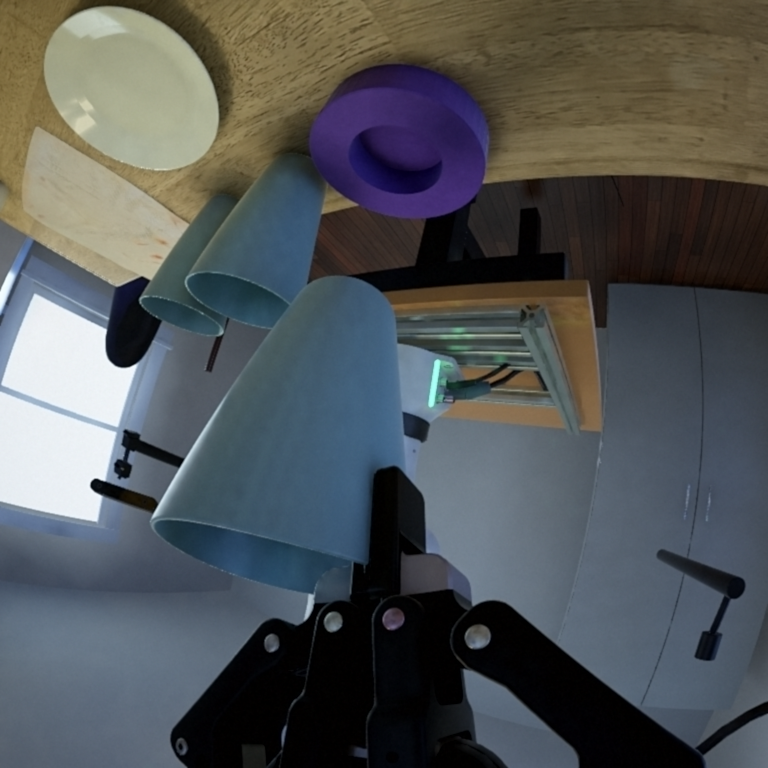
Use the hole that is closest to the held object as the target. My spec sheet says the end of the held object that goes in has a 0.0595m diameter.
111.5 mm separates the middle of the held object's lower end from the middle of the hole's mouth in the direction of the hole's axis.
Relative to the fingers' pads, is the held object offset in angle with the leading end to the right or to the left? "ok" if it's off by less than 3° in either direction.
Right

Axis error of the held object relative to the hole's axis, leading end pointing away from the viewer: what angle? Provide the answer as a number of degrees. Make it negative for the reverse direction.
27

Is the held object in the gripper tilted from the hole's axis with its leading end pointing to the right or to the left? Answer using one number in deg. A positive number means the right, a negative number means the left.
0

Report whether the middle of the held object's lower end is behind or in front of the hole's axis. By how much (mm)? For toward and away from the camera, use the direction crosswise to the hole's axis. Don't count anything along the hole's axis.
6.2 mm behind
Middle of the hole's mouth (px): (394, 162)
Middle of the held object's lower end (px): (344, 316)
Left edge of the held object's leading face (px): (296, 302)
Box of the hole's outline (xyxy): [348, 125, 442, 194]
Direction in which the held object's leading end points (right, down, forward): [0.11, -0.75, 0.65]
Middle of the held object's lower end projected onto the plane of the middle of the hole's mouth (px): (391, 168)
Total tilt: 27°
